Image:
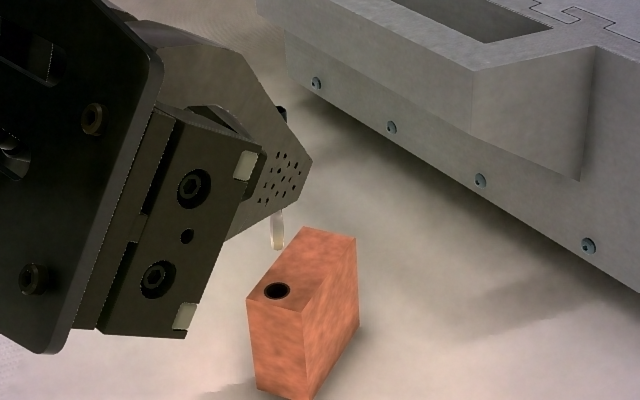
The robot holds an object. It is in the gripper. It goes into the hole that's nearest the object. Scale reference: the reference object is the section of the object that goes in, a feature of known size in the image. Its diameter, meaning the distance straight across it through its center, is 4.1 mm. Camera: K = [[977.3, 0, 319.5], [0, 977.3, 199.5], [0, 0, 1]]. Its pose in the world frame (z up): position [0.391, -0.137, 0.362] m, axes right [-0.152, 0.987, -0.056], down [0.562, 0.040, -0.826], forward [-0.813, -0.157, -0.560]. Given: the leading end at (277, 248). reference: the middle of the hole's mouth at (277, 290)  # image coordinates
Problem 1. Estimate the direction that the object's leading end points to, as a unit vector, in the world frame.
[0.06, -0.05, -1.00]
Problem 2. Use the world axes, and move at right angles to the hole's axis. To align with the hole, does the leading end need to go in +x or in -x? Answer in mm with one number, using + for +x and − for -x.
6.8
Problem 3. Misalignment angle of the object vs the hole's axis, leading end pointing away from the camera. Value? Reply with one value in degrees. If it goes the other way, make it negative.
-2.8
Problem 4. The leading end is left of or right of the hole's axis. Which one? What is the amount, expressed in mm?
right, 1.4 mm
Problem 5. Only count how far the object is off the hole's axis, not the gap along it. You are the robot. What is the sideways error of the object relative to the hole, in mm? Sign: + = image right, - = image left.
+1.4 mm
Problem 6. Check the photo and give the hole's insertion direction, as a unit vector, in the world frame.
[0.00, 0.00, -1.00]
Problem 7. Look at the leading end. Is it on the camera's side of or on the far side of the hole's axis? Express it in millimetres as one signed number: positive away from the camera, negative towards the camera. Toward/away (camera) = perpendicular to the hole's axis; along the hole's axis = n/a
6.6
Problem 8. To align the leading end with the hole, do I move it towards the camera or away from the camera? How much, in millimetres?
towards, 6.6 mm
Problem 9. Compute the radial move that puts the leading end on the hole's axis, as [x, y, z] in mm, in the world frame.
[6.8, 0.3, 0.0]
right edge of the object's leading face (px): (284, 248)
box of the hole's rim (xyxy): [266, 283, 287, 297]
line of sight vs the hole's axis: 50.9 degrees
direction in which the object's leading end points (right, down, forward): [0.00, 0.86, 0.52]
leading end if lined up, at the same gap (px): (274, 263)
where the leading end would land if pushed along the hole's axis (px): (280, 275)
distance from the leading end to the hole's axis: 6.8 mm
